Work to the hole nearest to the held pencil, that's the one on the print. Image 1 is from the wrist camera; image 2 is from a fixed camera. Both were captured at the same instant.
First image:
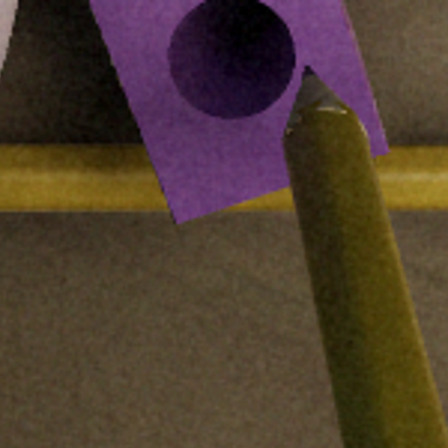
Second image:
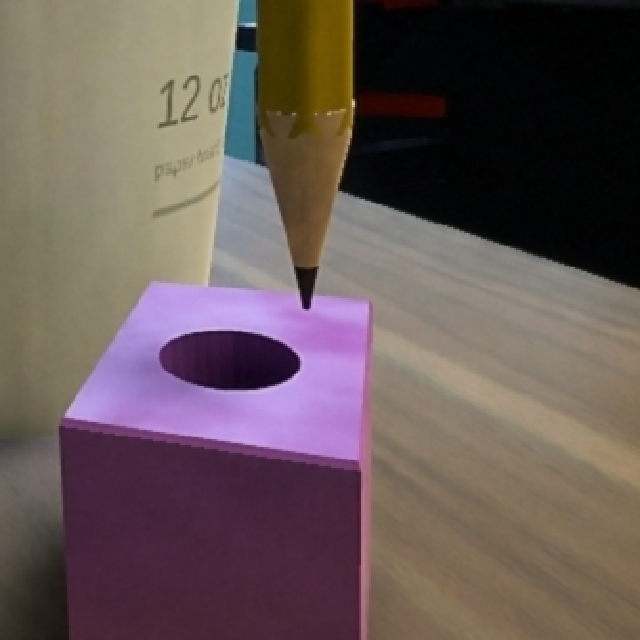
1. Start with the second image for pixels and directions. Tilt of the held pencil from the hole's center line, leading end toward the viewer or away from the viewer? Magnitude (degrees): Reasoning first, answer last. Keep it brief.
If it were straight, the held pencil would be seen about 68° from end-on
It's seen about 64° from end-on
Its rear end leans 68 - 64 = 4° toward the viewer, so its leading end points away from the viewer
=> Away, 4 degrees
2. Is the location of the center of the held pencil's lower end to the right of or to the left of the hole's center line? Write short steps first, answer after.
Leading end at (306, 308), hole at (228, 358)
Gap along the axis ≈ 5.7 mm
Pushed straight in, it lands at (306, 373)
Its miss has a component of 78.3 px to the right
Scale that way ≈ 12.26 px/mm
Offset = 78.3 / 12.26 = 6.4 mm
=> Right
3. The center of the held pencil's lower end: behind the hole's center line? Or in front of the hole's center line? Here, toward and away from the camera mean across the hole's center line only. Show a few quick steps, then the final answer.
The second image: leading end at (306, 308), hole at (228, 358)
The first image: leading end at (307, 68), hole at (232, 58)
Let g be the gap along the axis, d the offset away from the second image's camera, and s the offset to the right in the second image
s ≈ 6.4 mm
In the second image it looks 4.2 mm out along the axis: 0.91 g + 0.42 d - 0.02 s = 4.2
In the first image it looks 1.8 mm out along the axis: 0.32 g - 0.9 d - 0.31 s = 1.8
Solving: g = 5.8 mm, d = -2.2 mm
=> In front
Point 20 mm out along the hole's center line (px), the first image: (242, 134)
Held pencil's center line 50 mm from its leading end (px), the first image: (371, 336)
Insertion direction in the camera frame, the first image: [-0.08, -0.51, 0.85]
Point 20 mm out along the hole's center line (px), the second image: (224, 133)
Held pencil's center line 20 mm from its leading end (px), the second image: (304, 71)
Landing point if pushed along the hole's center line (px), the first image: (302, 47)
